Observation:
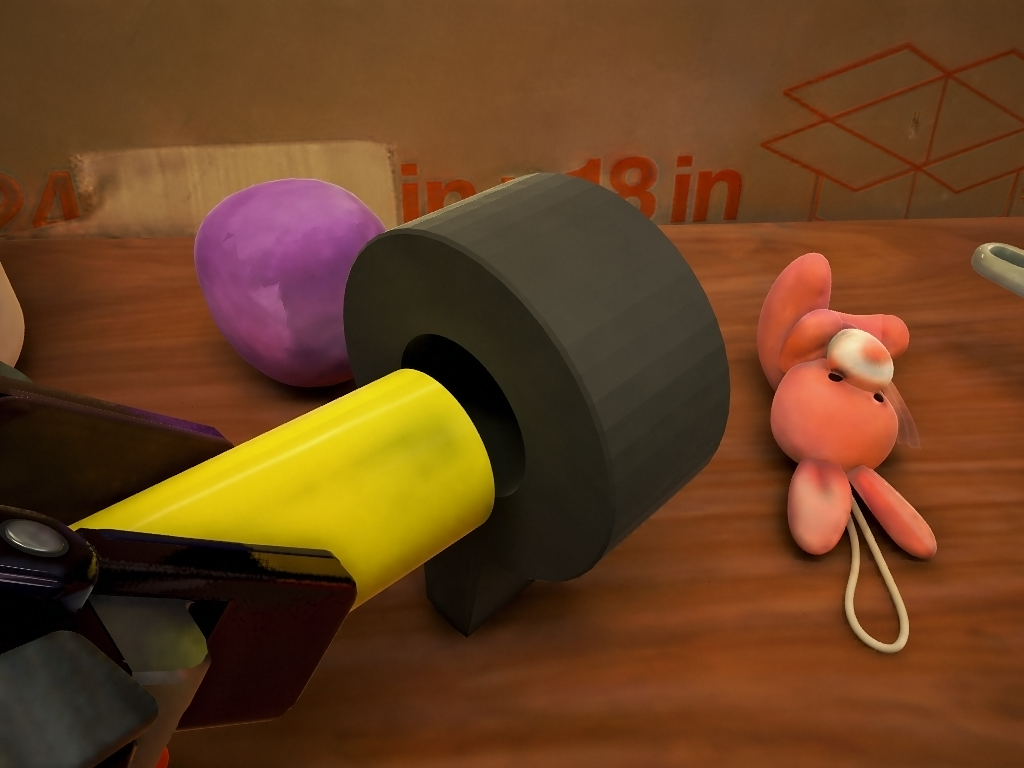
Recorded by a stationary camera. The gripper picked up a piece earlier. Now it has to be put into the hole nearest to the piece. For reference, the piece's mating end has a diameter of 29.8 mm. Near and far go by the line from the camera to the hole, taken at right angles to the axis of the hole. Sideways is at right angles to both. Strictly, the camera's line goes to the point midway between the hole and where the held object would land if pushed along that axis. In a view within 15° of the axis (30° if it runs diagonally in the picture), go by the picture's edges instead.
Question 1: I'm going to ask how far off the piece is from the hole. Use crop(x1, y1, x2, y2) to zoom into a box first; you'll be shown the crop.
crop(140, 210, 620, 690)
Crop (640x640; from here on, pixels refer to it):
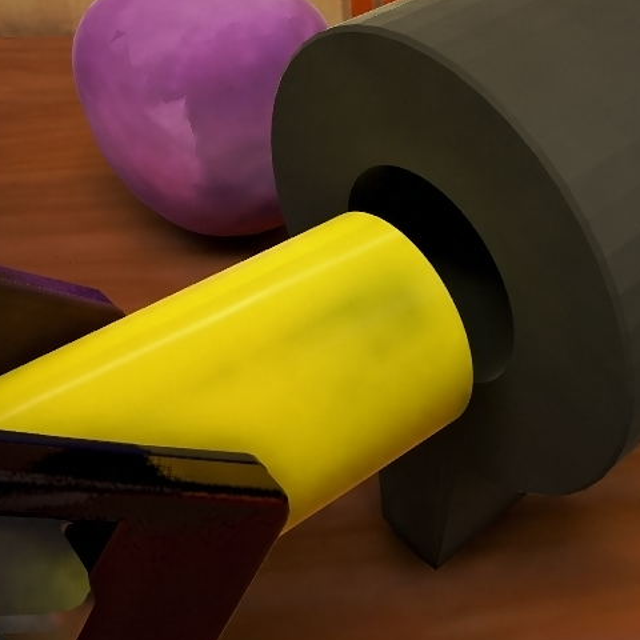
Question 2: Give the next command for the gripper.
Swing the piece's back end 3° toward the bottom of the picture, pivoting on its leading end. Move the piece 2.4 mm toward the top of the picture and 3.0 mm toward the viewer. Then slide it straight in.
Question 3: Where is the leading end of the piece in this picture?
(396, 317)
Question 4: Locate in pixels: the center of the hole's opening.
(425, 277)
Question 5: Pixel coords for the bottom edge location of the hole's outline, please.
(491, 380)
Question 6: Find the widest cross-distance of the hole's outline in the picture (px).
245
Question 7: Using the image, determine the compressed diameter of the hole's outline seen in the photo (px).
123
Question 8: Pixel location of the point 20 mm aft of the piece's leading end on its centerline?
(262, 392)
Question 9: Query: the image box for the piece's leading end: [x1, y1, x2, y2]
[326, 210, 475, 421]
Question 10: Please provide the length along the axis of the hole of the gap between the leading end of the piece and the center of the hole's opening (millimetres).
5.2
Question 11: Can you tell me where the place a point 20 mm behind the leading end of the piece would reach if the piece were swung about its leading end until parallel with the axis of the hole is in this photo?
(266, 400)
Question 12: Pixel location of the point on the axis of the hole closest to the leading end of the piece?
(395, 296)
